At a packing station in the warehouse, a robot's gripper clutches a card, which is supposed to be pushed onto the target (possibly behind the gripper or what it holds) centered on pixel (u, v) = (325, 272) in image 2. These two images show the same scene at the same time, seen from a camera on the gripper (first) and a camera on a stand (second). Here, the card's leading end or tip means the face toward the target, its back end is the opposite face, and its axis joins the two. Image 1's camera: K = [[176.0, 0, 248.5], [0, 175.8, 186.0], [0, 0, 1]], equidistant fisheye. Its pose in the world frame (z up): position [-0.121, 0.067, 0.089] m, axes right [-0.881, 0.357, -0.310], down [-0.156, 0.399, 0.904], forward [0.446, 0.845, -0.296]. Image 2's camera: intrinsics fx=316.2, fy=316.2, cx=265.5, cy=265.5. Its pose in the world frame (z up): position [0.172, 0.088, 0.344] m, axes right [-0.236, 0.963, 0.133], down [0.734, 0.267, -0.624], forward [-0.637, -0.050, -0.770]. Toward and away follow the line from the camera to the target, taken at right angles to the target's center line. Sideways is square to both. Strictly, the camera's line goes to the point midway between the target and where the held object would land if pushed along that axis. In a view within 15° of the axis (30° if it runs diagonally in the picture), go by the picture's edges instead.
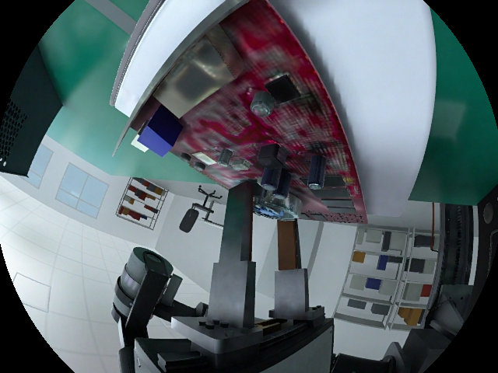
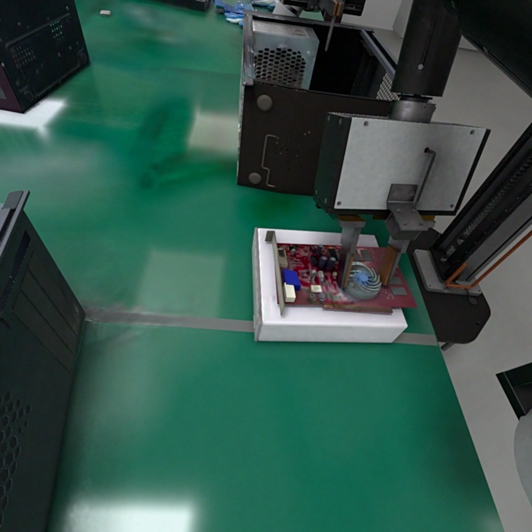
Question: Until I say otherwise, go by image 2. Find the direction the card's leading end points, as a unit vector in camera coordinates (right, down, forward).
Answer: [-0.14, 0.66, 0.74]

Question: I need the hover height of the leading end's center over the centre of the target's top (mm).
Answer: 6.0 mm

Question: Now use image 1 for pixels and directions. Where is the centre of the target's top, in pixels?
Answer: (273,157)

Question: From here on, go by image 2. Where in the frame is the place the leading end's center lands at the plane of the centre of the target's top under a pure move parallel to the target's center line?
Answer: (337,278)

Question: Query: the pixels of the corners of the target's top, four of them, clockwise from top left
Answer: (254,226), (374,234), (408,326), (258,323)

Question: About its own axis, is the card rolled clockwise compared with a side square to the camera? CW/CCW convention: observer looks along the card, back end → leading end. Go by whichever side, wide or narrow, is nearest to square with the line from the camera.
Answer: no

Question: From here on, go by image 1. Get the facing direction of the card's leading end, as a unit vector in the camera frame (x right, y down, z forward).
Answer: [0.27, -0.91, 0.31]

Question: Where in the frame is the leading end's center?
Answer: (270,180)

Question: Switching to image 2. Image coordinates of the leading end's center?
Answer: (339,275)

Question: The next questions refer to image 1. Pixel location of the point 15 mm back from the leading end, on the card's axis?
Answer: (264,204)

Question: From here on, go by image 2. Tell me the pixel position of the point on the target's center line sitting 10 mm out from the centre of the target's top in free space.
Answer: (327,267)

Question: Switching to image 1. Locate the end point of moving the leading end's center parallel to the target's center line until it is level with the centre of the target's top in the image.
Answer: (273,171)

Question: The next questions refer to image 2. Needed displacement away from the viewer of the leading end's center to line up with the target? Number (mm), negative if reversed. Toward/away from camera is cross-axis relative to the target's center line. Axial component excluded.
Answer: 0.5

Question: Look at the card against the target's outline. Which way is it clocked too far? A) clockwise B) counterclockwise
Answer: B

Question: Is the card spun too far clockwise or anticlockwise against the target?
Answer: anticlockwise

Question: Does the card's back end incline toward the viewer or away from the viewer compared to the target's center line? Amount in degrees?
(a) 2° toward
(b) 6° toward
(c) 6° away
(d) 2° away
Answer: d

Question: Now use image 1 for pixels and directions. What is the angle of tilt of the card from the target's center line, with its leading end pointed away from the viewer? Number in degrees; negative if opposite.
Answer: 1
